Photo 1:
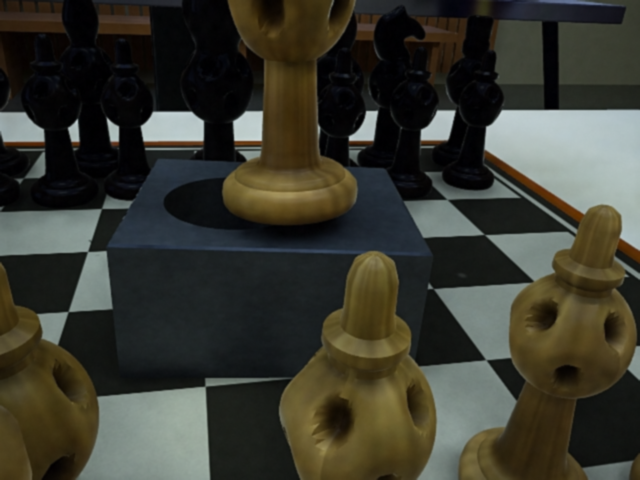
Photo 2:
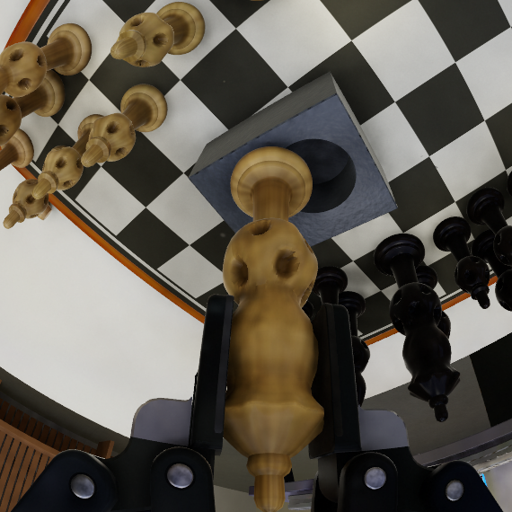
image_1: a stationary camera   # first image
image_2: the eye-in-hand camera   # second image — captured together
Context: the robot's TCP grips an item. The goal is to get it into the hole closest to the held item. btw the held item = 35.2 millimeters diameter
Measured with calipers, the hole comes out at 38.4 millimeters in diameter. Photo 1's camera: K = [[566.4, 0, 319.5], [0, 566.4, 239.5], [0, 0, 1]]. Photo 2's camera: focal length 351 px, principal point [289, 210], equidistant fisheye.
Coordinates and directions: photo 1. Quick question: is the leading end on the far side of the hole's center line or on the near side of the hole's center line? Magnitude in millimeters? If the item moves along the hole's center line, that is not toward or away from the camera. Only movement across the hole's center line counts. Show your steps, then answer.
Photo 1: leading end at [290, 200], hole at [234, 200]
Photo 2: leading end at [271, 181], hole at [313, 178]
Let g be the gap along the axis, d the offset away from photo 1's camera, and s the offset to the right in photo 1
s ≈ 15.2 mm
In photo 1 it looks 0.2 mm out along the axis: 0.93 g + 0.38 d - 0.02 s = 0.2
In photo 2 it looks 0.6 mm out along the axis: 0.51 g + 0.77 d + 0.4 s = 0.6
Solving: g = 4.7 mm, d = -10.2 mm
Answer: near side, 10.2 mm

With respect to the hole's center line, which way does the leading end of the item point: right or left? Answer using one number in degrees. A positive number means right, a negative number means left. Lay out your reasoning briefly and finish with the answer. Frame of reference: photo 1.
Leading end at [290, 200]
30 mm back along its center line: [287, 84]
If it were straight, that would be at [296, 85]
The difference has a component of 8.4 px left
At about 4.13 px/mm, that's 8.4 / 4.13 = 2.0 mm
Its rear end leans asin(2.0 / 30) = 4° that way, so its leading end points right
Answer: 4

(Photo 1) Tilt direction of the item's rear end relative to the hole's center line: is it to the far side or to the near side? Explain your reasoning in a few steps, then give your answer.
If it were straight, the item would be seen about 68° from end-on
It's seen about 70° from end-on
Its rear end leans 70 - 68 = 2° to the far side, so its leading end points to the near side
Answer: far side
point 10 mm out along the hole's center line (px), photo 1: [234, 167]
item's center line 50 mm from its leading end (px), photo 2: [271, 261]
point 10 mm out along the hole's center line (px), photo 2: [313, 190]
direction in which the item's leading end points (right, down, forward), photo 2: [-0.04, -0.58, 0.82]
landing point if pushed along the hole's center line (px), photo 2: [272, 176]
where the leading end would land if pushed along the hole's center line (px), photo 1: [289, 217]
